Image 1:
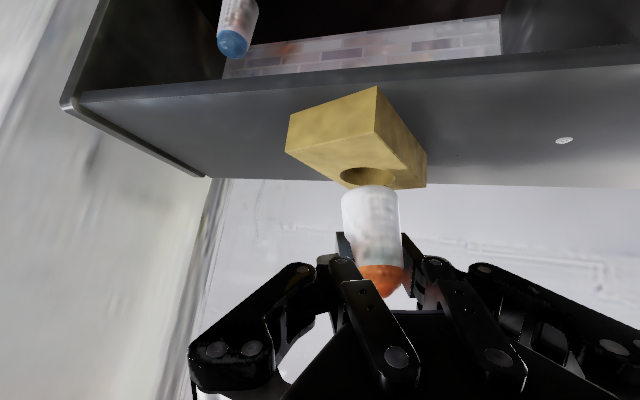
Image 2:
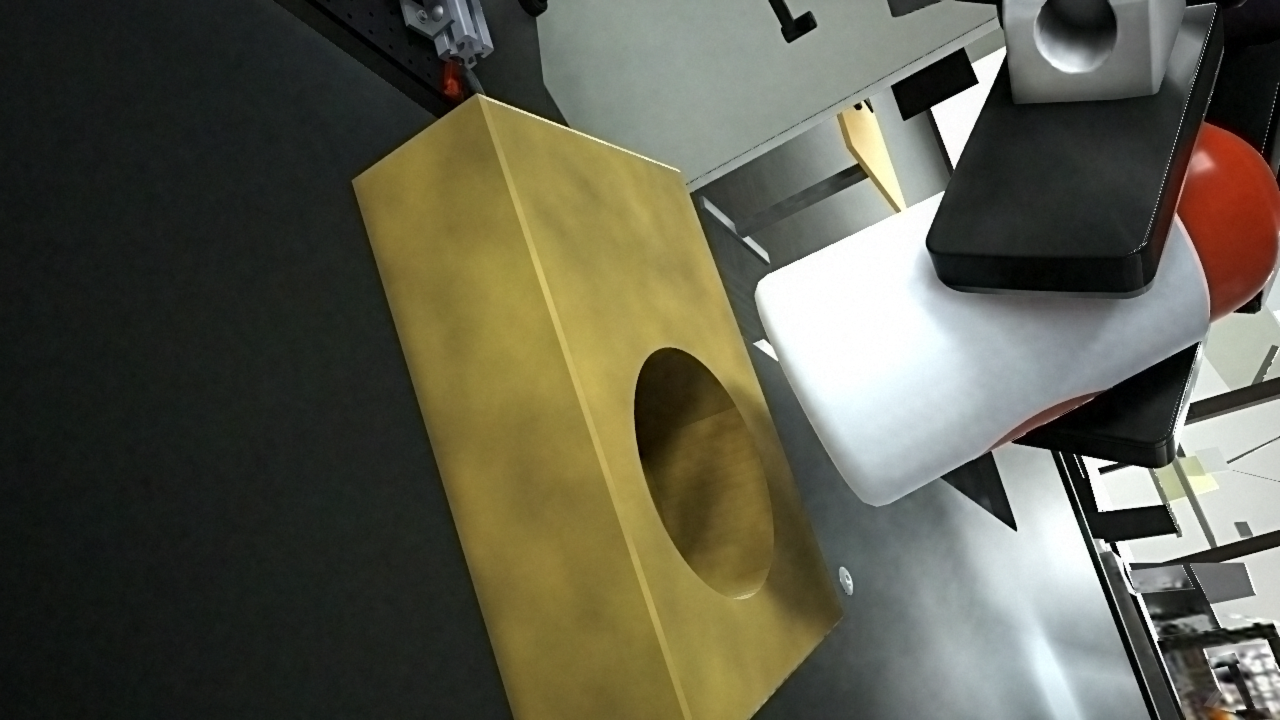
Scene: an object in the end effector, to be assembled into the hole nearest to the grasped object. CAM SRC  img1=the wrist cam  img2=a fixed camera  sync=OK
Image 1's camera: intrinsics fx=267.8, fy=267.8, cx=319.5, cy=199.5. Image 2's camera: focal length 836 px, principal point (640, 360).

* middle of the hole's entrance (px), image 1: (366, 177)
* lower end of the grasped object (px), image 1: (368, 197)
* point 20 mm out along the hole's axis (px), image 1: (364, 206)
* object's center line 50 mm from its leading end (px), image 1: (376, 278)
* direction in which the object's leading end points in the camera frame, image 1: [0.00, -0.89, 0.46]
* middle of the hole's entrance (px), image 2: (710, 467)
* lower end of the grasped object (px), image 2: (807, 396)
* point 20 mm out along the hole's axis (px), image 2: (840, 422)
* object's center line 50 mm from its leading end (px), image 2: (1168, 216)
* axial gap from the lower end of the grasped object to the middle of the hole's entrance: 15.4 mm
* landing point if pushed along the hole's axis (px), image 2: (713, 431)
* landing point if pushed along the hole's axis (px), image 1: (370, 174)

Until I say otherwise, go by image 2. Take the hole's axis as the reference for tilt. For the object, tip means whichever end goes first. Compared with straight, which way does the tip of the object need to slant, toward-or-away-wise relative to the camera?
Away from the camera

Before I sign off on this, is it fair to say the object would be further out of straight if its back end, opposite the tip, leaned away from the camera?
Yes

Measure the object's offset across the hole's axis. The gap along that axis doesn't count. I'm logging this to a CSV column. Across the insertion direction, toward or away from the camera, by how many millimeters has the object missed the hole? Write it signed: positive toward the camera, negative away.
-5.2

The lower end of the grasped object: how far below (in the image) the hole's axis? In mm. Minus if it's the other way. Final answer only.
-4.7

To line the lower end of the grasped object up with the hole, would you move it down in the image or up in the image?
down

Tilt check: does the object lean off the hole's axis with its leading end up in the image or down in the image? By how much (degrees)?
down, 7°

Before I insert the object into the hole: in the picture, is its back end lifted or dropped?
Lifted
